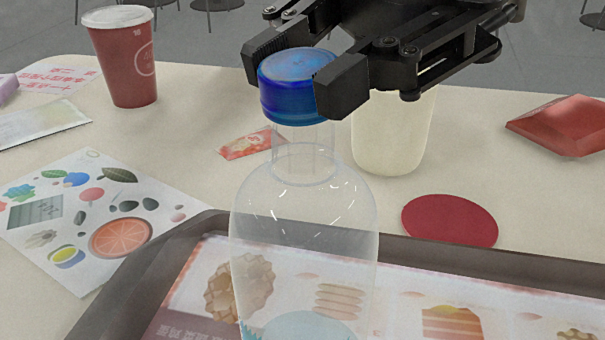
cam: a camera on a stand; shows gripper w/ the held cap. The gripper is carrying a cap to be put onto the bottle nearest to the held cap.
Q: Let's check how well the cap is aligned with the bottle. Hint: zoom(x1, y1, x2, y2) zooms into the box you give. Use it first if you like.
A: zoom(260, 30, 400, 170)
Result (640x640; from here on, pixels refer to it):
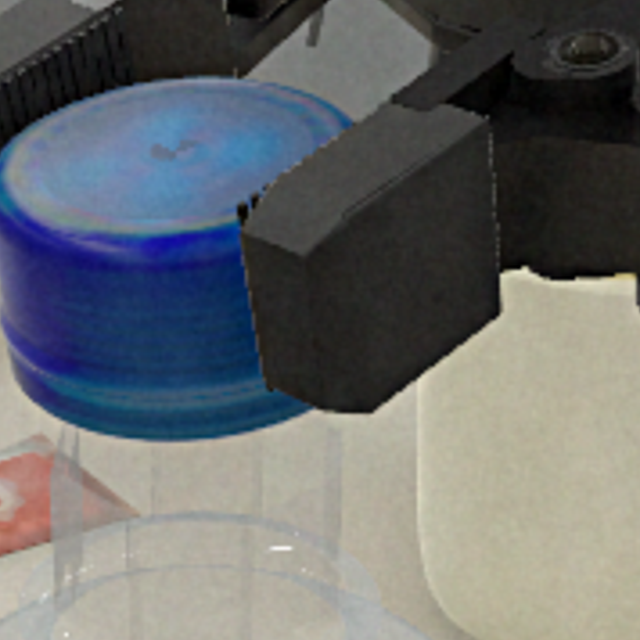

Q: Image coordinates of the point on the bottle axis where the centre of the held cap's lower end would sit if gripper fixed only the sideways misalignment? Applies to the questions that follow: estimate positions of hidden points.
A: [197, 354]

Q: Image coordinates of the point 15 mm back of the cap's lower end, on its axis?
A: [178, 177]

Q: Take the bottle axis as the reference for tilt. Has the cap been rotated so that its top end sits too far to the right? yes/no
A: no

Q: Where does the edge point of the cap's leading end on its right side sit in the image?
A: [383, 324]

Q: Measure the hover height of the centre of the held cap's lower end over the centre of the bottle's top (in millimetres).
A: 9.3 mm

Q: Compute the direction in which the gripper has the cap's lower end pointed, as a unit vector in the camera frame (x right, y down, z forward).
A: [0.09, 0.78, 0.62]

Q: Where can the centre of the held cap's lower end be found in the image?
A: [195, 340]

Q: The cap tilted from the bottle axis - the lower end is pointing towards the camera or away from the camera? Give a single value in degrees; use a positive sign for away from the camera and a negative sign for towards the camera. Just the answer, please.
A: 5

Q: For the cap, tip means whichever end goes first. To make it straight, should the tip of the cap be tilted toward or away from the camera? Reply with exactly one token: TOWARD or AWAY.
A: TOWARD

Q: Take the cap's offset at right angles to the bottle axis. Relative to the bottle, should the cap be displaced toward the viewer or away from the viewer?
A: Toward the viewer

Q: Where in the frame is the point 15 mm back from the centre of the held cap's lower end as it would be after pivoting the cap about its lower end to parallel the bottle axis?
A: [194, 169]

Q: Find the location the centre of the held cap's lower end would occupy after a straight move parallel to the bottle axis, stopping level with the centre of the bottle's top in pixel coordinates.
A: [196, 439]

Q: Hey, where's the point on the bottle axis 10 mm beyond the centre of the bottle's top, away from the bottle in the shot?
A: [197, 347]

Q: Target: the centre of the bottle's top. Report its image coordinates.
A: [197, 454]
